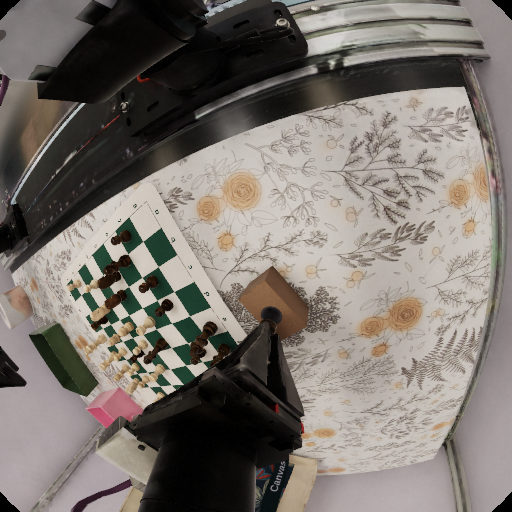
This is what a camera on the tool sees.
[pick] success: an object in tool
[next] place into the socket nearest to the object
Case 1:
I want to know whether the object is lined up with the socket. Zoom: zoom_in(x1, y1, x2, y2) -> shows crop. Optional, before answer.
zoom_in(210, 260, 310, 360)
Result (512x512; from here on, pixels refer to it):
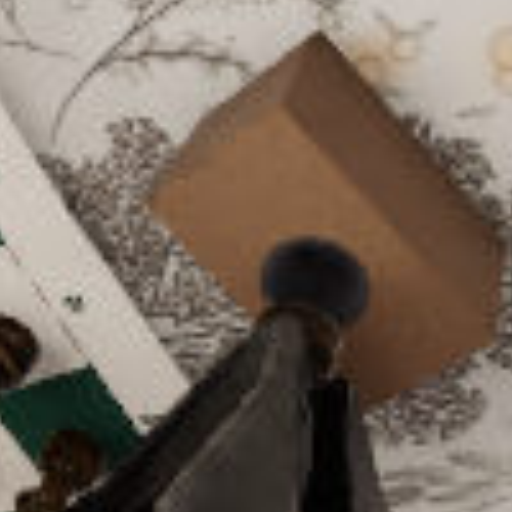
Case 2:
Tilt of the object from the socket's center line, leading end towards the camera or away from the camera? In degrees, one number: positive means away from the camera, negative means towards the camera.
-2
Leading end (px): (295, 337)
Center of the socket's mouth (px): (314, 285)
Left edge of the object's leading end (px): (251, 323)
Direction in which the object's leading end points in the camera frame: [0.21, -0.37, 0.90]
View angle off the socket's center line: 35°
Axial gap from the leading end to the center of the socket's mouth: 17 mm
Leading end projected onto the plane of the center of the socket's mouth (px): (314, 286)
